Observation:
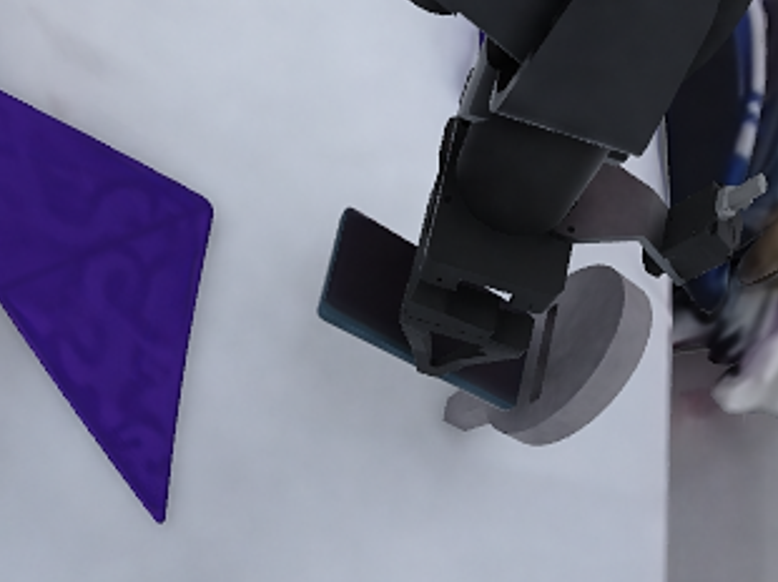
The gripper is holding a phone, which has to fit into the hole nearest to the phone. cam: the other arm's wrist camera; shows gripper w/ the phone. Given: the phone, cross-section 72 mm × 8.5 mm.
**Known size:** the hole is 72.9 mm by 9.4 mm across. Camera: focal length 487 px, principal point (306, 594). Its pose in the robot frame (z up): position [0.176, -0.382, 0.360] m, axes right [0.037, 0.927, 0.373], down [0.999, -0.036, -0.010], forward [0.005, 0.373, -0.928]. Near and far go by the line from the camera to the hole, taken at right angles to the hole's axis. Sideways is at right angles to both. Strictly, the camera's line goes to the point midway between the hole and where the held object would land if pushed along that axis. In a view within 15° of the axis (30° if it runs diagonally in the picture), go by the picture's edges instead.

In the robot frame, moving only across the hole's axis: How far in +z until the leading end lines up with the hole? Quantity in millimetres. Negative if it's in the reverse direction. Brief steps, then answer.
Move down in the image ≈ -12.6 mm, along [0.71, -0.21, -0.67]
Move away from the camera ≈ -4.5 mm, along [-0.64, 0.19, -0.74]
z: -12.6 × -0.67 + -4.5 × -0.74 = 11.8 mm
Answer: +11.8
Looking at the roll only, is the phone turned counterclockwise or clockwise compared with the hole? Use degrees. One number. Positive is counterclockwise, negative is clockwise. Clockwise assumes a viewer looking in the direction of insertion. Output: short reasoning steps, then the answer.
Across its leading end, its midline runs from (512, 409) to (531, 321)
Matched to the hole, that would run from (513, 409) to (530, 321)
So it's rolled about 0°
Answer: 0
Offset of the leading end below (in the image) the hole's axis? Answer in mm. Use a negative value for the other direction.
+12.6
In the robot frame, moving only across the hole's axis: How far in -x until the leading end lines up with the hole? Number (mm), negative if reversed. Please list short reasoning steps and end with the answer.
Move down in the image ≈ -12.6 mm, along [0.71, -0.21, -0.67]
Move away from the camera ≈ -4.5 mm, along [-0.64, 0.19, -0.74]
x: -12.6 × 0.71 + -4.5 × -0.64 = -6.1 mm
Answer: +6.1
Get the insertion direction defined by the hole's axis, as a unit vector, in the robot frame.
[0.29, 0.96, 0.00]
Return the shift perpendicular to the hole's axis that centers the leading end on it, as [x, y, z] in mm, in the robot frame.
[-6.1, 1.8, 11.8]
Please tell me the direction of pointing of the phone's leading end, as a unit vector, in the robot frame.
[0.29, 0.96, 0.02]
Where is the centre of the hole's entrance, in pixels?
(543, 353)
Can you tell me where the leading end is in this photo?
(522, 365)
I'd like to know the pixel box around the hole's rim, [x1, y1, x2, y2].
[529, 303, 557, 402]
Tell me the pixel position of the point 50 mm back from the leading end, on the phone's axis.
(466, 334)
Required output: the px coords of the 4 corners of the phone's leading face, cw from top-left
(526, 324), (535, 318), (517, 407), (508, 411)
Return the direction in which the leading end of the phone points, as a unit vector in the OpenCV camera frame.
[0.91, 0.25, 0.34]
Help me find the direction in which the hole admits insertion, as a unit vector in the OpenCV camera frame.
[0.90, 0.25, 0.36]
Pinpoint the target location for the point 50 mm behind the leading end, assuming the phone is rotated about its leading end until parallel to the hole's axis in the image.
(467, 334)
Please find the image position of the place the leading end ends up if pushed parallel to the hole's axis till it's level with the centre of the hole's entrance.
(528, 368)
